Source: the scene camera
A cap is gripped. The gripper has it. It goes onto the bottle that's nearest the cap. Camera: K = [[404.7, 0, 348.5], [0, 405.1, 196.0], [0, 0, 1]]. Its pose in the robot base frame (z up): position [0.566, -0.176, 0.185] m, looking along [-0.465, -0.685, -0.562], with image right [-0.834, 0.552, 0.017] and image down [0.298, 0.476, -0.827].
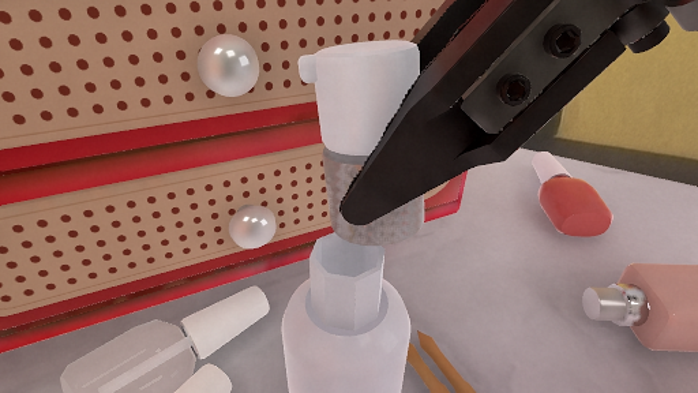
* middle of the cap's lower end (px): [377, 222]
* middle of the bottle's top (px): [347, 253]
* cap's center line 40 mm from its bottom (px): [366, 69]
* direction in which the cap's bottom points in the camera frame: [0.10, 0.89, 0.44]
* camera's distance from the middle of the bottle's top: 10.8 cm
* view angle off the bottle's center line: 48°
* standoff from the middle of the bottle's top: 5.2 mm
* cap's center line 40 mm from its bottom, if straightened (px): [388, 74]
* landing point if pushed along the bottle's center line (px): [376, 237]
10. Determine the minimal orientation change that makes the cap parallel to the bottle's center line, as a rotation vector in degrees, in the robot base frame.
[-10, -1, 0]
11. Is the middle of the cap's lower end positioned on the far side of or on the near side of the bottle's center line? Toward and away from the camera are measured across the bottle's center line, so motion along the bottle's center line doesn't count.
far side
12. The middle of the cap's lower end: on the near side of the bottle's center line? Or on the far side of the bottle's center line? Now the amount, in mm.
far side, 7.3 mm
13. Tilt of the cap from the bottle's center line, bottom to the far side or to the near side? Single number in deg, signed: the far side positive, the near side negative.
-8
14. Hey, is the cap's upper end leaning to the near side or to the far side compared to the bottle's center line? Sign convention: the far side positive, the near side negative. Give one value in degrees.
+8
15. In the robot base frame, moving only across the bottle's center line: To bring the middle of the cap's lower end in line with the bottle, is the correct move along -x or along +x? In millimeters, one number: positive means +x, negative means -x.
+10.4
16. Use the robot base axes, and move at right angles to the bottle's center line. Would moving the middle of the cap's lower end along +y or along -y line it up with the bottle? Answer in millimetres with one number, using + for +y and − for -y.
+1.4
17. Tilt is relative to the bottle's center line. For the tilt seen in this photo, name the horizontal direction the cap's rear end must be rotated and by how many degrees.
Right, 7°
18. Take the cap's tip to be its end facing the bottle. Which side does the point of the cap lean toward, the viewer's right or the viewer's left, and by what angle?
The viewer's right, 7°
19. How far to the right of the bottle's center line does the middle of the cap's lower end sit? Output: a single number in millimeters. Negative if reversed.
+7.5
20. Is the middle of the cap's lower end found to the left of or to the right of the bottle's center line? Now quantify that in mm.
right, 7.5 mm
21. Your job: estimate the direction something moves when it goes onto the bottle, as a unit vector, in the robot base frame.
[0.00, 0.00, -1.00]
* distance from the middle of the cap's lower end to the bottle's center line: 10.5 mm
